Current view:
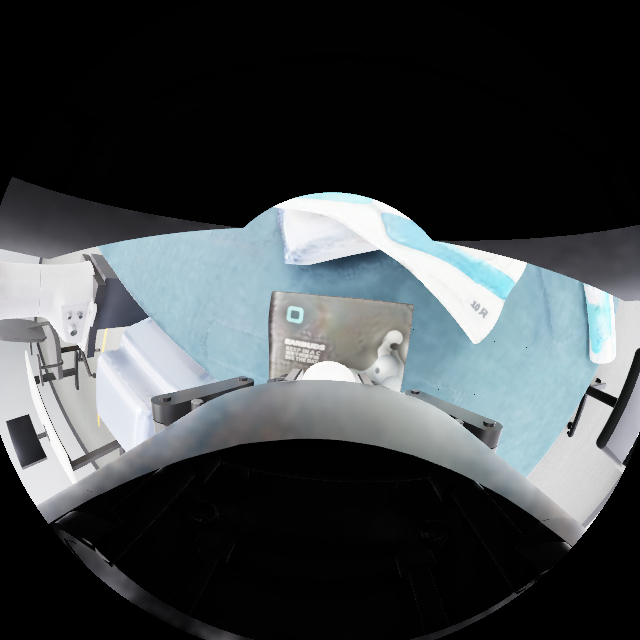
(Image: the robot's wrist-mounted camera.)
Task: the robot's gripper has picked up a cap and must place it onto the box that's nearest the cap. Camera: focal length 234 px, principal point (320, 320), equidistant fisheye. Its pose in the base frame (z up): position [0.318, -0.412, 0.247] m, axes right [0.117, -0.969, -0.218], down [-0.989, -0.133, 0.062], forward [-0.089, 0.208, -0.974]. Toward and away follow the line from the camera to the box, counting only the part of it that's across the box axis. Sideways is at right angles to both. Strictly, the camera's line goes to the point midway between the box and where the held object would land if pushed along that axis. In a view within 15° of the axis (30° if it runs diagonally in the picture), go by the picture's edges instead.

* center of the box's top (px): (332, 363)
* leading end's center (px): (328, 385)
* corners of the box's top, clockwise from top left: (270, 289), (414, 304), (391, 431), (263, 408)
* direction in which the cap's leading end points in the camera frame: [0.07, -0.24, 0.97]

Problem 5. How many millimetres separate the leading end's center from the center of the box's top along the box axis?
Unclear at this size: probably 6 to 25 mm. A closer look would settle it.

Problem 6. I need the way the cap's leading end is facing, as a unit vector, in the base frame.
[0.16, 0.17, -0.97]

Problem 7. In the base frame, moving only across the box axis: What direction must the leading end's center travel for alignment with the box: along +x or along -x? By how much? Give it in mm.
+x, 14.2 mm

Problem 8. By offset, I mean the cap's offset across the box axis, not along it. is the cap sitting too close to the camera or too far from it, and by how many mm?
too far from the camera, 12.8 mm

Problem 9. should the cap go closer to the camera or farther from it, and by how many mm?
closer to the camera, 12.8 mm

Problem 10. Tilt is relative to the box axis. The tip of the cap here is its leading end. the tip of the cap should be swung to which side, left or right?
right

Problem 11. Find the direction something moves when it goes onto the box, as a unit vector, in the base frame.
[0.00, 0.00, -1.00]
